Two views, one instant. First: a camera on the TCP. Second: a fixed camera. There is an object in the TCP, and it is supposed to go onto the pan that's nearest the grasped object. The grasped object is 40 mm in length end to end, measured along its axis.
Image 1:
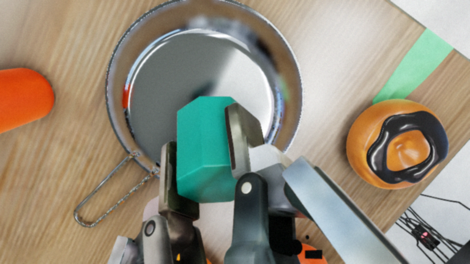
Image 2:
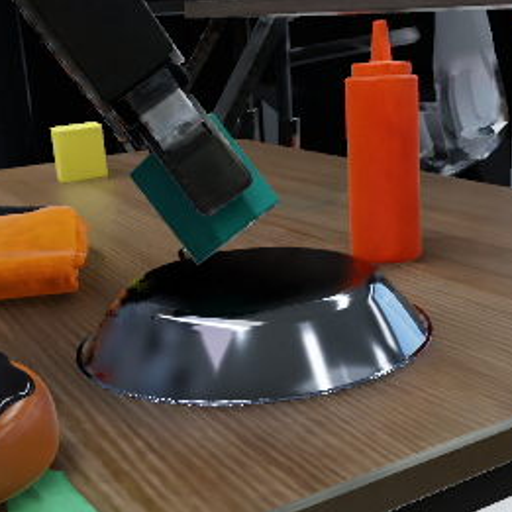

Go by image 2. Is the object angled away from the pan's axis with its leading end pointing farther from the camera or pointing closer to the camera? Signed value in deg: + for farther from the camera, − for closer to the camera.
-14

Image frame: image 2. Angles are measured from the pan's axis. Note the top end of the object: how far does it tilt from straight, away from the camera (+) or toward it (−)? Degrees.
14°

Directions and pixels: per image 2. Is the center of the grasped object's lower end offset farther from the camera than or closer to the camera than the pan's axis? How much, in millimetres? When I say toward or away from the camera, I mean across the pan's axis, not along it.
5 mm closer

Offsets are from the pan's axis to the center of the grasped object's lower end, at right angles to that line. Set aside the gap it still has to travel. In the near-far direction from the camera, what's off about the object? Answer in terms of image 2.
It's too near the camera.

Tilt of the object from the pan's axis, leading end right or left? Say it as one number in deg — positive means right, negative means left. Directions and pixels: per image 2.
33

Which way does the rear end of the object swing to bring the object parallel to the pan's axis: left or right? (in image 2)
Right
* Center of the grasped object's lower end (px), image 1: (212, 120)
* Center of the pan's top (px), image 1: (202, 110)
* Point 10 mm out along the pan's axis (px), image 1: (200, 114)
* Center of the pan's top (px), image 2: (254, 274)
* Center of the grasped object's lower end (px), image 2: (238, 233)
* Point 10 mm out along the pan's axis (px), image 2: (252, 249)
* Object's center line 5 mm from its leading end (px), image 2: (229, 222)
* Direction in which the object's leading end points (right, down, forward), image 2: [0.61, 0.79, 0.09]
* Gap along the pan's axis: 18 mm
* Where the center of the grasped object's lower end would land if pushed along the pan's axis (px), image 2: (241, 279)
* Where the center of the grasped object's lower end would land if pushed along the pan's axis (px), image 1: (214, 112)

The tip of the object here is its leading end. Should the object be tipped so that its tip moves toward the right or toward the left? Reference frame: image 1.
Its tip should move toward the right.
